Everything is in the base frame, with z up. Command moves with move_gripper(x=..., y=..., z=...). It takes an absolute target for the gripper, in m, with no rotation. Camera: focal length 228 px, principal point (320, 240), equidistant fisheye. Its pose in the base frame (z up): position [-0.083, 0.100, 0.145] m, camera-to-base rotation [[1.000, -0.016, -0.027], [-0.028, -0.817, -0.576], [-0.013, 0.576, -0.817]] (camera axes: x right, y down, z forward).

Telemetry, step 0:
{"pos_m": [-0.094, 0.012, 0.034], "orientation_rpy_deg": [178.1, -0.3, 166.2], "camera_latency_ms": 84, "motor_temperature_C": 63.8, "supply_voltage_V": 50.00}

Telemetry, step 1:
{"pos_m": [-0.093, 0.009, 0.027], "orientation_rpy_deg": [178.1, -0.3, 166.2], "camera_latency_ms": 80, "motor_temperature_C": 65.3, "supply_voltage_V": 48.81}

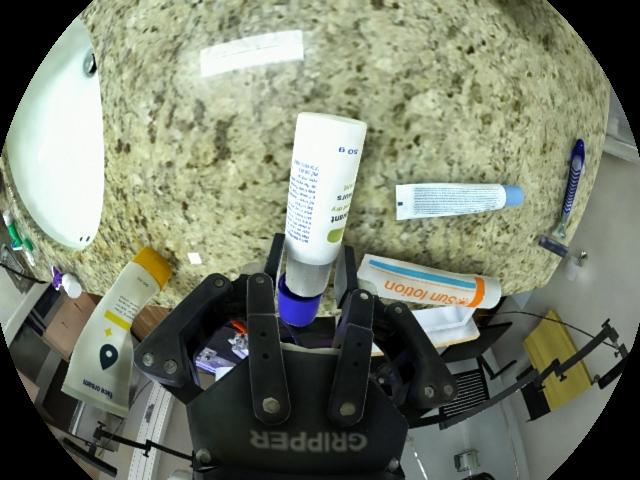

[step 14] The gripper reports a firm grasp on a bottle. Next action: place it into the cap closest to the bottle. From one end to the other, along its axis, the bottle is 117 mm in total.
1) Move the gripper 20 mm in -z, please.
move_gripper(x=-0.093, y=0.009, z=0.007)
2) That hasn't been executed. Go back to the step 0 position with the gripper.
move_gripper(x=-0.094, y=0.012, z=0.034)
